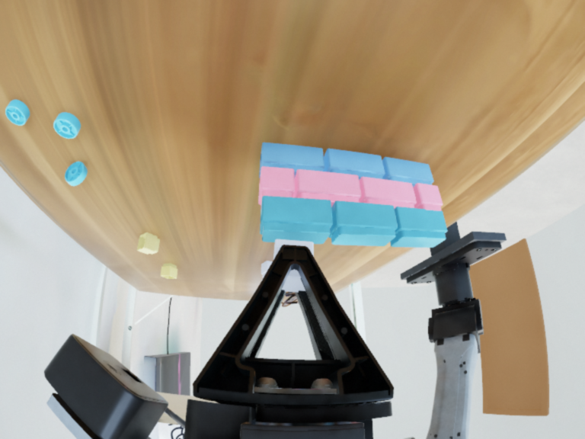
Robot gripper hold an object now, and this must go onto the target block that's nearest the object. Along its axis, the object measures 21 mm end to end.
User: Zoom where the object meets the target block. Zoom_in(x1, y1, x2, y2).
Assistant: zoom_in(220, 170, 380, 330)
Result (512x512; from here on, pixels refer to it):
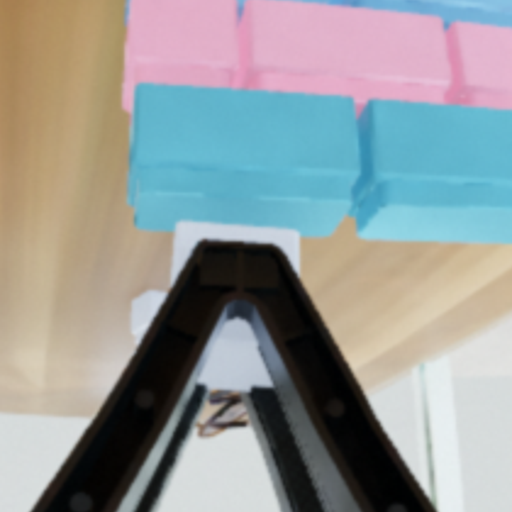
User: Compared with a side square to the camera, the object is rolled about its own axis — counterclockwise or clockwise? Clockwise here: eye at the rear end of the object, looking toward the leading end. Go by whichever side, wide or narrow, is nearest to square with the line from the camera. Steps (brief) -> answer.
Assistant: Across its leading end, its midline runs from (173, 253) to (291, 262)
Square to the camera, that would run from (173, 256) to (291, 260)
So it's rolled about 4° clockwise
Final answer: Clockwise
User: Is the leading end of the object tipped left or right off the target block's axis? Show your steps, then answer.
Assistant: Leading end at (232, 258)
20 mm back along its center line: (228, 363)
If it were straight, that would be at (234, 373)
The difference has a component of 5.7 px left
At about 6.27 px/mm, that's 5.7 / 6.27 = 0.9 mm
Its rear end leans asin(0.9 / 20) = 3° that way, so its leading end points right
Final answer: Right
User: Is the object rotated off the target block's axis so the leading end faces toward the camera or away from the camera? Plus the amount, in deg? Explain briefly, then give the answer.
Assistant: If it were straight, the object would be seen about 70° from end-on
It's seen about 56° from end-on
Its rear end leans 70 - 56 = 14° toward the camera, so its leading end points away from the camera
Final answer: 14° away
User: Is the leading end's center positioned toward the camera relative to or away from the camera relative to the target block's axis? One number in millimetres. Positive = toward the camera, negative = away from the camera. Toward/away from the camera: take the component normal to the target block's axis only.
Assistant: 4.2
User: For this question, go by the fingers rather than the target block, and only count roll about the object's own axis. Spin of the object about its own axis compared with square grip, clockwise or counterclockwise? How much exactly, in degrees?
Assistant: 0°
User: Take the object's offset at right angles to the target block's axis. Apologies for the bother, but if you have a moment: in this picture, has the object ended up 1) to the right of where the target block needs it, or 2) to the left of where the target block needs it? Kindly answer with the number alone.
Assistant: 2
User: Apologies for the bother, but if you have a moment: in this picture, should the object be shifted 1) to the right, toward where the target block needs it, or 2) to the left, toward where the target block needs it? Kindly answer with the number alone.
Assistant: 1
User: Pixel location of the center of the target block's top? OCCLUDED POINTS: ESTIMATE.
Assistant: (241, 217)
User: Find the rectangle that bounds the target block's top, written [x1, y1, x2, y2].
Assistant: [132, 192, 356, 238]
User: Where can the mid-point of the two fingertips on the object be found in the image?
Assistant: (226, 295)
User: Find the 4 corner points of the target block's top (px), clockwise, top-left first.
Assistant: (138, 192), (356, 202), (330, 238), (132, 230)
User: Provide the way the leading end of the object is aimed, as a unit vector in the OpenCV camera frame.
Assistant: [0.03, -0.76, 0.64]
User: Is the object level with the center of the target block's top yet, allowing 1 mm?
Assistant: No
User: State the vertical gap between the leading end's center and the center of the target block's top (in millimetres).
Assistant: 9.2
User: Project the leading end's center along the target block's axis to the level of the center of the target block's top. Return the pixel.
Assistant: (231, 208)
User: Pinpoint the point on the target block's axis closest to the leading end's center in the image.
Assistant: (242, 266)
